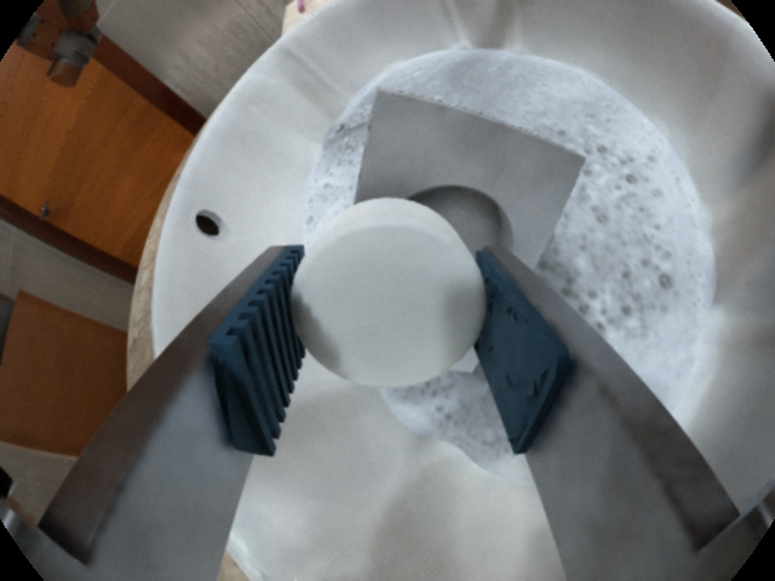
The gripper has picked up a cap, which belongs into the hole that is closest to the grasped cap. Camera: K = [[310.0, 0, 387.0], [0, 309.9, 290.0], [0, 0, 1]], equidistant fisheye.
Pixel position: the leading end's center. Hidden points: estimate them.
[388, 276]

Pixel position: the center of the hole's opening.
[447, 250]

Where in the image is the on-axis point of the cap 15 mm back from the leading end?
[388, 304]

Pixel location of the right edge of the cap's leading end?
[467, 263]

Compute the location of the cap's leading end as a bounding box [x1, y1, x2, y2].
[310, 197, 467, 342]

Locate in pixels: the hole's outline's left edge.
[379, 261]

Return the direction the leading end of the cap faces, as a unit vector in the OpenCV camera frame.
[0.00, -0.43, 0.90]

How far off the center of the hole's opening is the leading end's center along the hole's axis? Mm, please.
15.0 mm

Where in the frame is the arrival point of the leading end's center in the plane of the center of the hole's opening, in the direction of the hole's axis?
[388, 247]

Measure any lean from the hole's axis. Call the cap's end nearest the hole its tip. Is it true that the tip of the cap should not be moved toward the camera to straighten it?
No

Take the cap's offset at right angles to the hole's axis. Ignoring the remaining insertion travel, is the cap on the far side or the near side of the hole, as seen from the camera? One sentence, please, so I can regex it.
It is on the near side.

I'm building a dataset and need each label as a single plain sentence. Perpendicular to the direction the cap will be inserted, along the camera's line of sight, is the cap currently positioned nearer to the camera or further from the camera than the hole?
It is positioned nearer to the camera.

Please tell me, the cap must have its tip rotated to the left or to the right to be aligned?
To the right.

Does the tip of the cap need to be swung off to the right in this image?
Yes.

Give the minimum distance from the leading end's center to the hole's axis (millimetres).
17.8

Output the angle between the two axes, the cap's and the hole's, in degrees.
13
